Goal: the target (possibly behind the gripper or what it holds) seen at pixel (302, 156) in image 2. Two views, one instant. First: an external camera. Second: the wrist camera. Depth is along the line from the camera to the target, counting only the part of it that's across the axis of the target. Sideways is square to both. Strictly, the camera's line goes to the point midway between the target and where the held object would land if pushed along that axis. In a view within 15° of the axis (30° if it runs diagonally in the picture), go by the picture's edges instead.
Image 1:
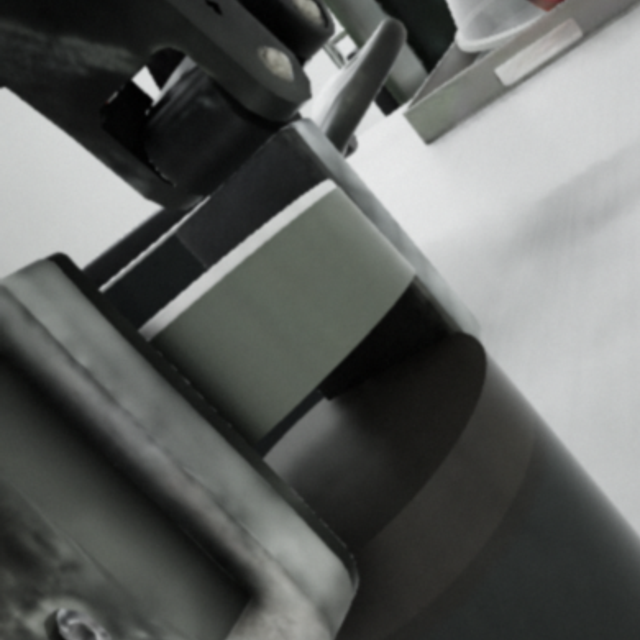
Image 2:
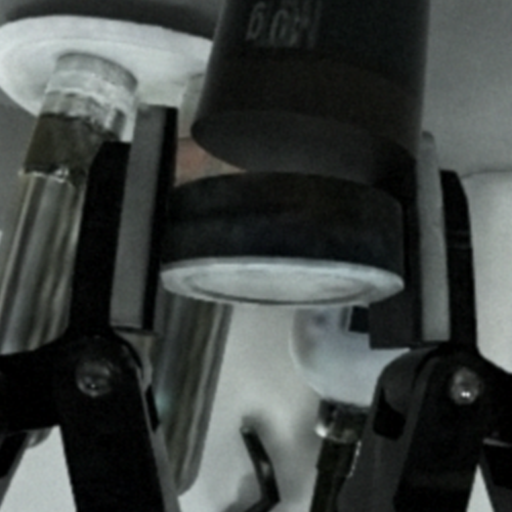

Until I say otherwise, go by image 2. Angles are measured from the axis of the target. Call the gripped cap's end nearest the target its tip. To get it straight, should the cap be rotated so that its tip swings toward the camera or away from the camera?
Toward the camera

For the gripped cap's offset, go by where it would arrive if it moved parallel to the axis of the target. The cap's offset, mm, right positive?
-2 mm

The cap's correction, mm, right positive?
2 mm

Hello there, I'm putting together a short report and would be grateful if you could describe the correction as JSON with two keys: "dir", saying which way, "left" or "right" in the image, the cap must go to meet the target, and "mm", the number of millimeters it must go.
{"dir": "right", "mm": 2}

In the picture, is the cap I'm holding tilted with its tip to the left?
Yes

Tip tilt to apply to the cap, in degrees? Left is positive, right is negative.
-8°
